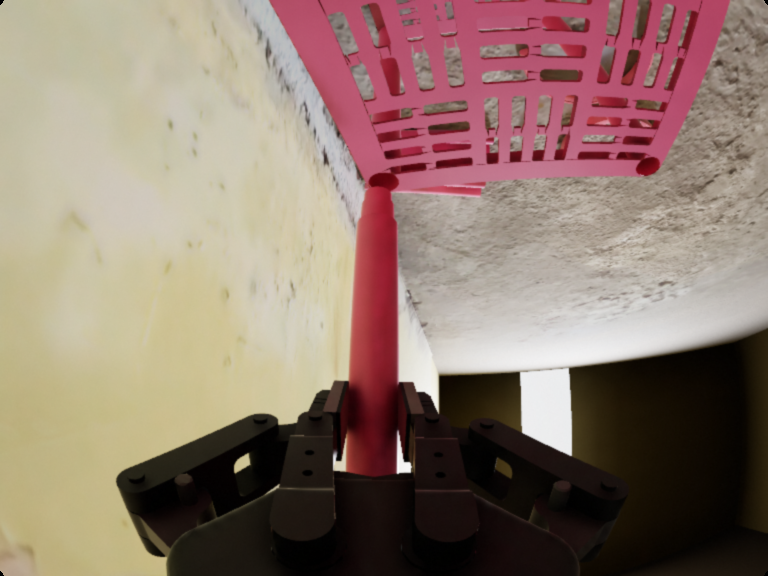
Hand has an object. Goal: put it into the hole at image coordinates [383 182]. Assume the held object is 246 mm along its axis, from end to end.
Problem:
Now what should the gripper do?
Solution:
Swing the object's rear end 5° further from the camera, pivoting on its leading end. Move the object 3.6 mm to the right and 9.5 mm further from the camera. Then slide it straight in.
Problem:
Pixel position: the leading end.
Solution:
(378, 195)
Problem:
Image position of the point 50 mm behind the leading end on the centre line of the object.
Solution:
(376, 261)
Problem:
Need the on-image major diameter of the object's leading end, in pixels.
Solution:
28 px
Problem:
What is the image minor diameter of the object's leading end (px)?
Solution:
18 px
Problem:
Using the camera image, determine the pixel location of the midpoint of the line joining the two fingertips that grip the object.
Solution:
(373, 406)
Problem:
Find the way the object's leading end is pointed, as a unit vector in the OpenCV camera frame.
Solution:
[0.01, -0.90, 0.44]
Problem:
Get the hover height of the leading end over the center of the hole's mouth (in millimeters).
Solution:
19.8 mm
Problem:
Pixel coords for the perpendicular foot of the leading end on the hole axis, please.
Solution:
(383, 204)
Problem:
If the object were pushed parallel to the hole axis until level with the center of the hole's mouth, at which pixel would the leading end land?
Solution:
(379, 173)
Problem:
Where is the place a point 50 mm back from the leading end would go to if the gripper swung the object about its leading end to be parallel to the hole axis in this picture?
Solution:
(374, 265)
